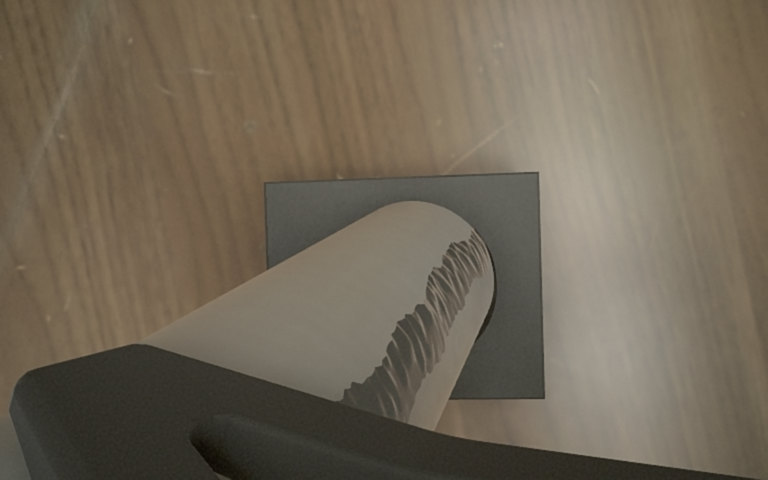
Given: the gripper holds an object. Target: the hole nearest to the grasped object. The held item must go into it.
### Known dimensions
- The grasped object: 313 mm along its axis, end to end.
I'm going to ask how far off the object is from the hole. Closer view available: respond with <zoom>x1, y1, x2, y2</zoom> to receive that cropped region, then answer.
<zoom>230, 60, 520, 350</zoom>
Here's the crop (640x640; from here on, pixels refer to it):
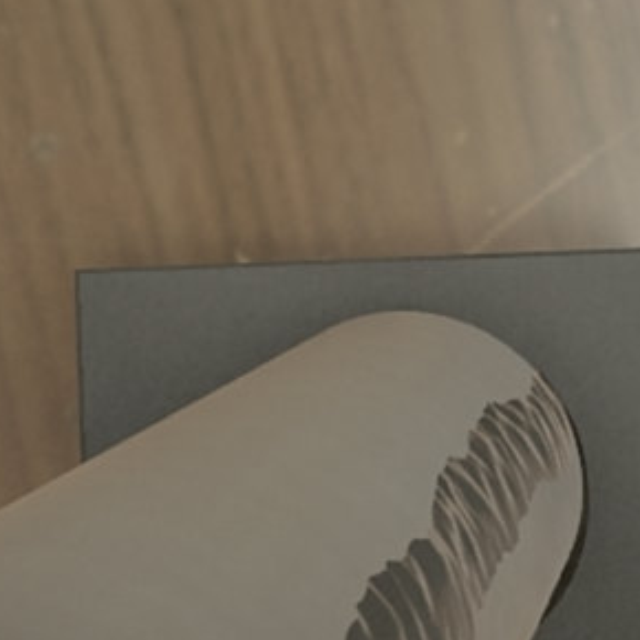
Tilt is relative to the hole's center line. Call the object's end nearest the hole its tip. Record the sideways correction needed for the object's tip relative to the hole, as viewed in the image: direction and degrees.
Left, 9°
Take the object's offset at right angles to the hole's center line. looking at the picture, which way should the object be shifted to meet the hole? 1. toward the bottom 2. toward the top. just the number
1
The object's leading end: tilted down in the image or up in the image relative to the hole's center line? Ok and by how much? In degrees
10 degrees up
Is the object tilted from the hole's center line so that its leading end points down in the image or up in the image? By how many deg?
10 degrees up
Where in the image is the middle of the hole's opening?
x=410, y=503
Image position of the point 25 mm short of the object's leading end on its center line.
x=357, y=536
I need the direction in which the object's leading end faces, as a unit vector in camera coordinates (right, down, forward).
[0.27, -0.19, 0.95]
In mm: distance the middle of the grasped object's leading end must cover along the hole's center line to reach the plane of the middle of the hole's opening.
Can't tell exactly when looking along the axis: roughly 0 to 15 mm. A side view would settle it.
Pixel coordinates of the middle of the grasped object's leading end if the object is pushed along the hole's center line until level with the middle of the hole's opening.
x=410, y=479
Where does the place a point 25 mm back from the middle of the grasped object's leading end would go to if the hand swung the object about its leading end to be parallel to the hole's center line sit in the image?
x=392, y=501
